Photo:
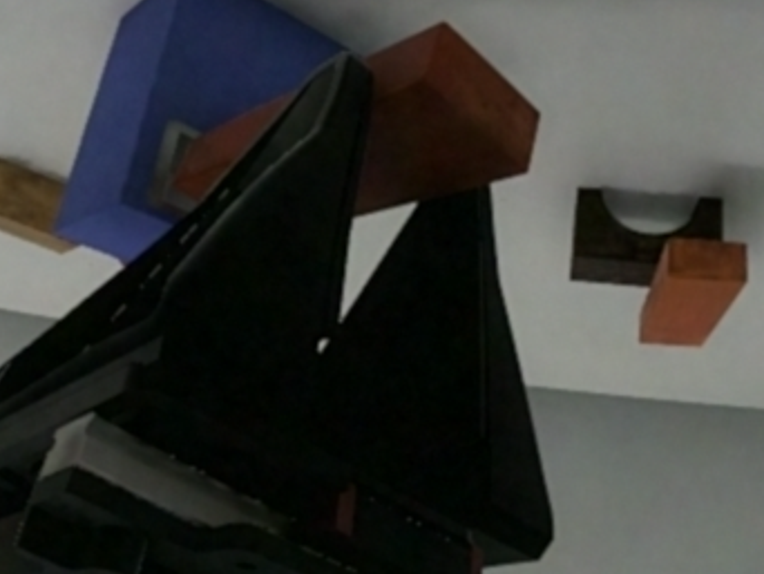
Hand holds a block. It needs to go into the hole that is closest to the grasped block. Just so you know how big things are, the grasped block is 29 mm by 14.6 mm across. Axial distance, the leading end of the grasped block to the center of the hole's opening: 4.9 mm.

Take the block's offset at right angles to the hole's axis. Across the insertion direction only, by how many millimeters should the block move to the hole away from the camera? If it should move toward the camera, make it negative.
+4 mm
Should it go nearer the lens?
No
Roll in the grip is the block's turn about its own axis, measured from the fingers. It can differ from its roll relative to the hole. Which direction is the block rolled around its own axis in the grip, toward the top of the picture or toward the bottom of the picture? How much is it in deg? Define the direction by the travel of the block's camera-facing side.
2° down
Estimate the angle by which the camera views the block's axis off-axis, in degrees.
34
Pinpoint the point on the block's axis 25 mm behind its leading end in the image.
[281, 171]
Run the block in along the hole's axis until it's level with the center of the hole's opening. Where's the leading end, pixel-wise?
[214, 195]
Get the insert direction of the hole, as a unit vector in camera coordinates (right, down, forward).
[-0.53, 0.18, 0.83]
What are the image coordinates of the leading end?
[224, 192]
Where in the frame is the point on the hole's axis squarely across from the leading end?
[235, 185]
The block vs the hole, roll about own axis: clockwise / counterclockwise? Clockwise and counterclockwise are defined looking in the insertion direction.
Clockwise
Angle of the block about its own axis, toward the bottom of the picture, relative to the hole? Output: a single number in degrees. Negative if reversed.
-10
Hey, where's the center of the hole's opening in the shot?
[225, 189]
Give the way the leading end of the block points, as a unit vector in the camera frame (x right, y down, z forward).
[-0.54, 0.17, 0.83]
